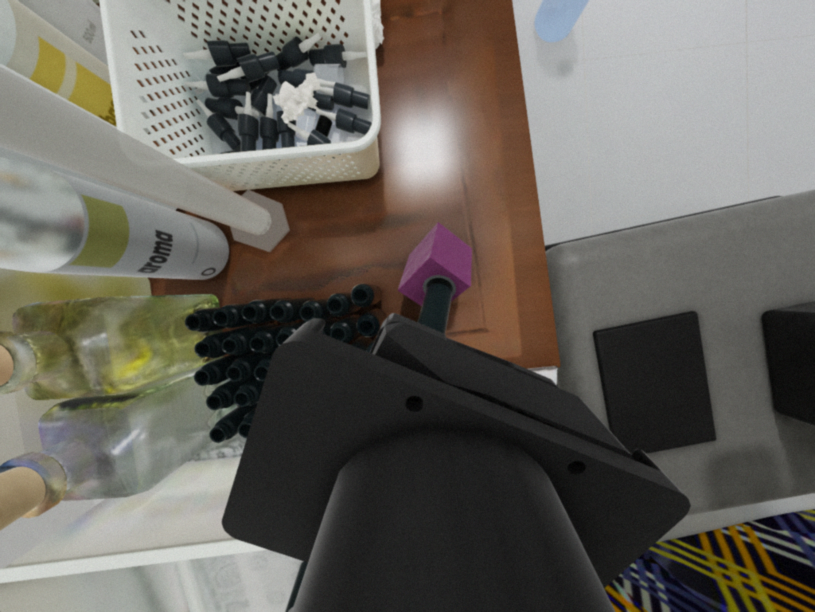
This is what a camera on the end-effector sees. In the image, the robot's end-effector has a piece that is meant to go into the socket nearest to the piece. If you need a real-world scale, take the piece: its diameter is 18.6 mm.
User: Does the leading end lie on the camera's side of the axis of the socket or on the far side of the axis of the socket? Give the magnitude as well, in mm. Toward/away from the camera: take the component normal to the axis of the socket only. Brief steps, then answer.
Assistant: Leading end at (439, 292), socket at (439, 288)
Gap along the axis ≈ 5.1 mm
Pushed straight in, it lands at (439, 288)
Its miss has a component of 0.6 px towards the camera
Scale that way ≈ 1.06 px/mm
Offset = 0.6 / 1.06 = 0.6 mm
So: Camera's side, 0.6 mm
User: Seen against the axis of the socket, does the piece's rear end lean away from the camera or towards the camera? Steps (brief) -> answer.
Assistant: If it were straight, the piece would be seen about 41° from end-on
It's seen about 44° from end-on
Its rear end leans 44 - 41 = 3° away from the camera, so its leading end points towards the camera
So: Away
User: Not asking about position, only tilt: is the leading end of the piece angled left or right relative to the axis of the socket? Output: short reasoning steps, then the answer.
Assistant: Leading end at (439, 292)
30 mm back along its center line: (431, 324)
If it were straight, that would be at (434, 323)
The difference has a component of 2.1 px left
At about 1.58 px/mm, that's 2.1 / 1.58 = 1.3 mm
Its rear end leans asin(1.3 / 30) = 2° that way, so its leading end points right
So: Right
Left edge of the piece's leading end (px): (426, 290)
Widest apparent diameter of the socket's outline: 27 px
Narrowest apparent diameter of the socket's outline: 21 px
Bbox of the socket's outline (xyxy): [425, 277, 452, 298]
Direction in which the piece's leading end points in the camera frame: [0.23, -0.72, 0.66]
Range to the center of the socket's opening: 19.9 cm
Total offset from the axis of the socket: 0.7 mm
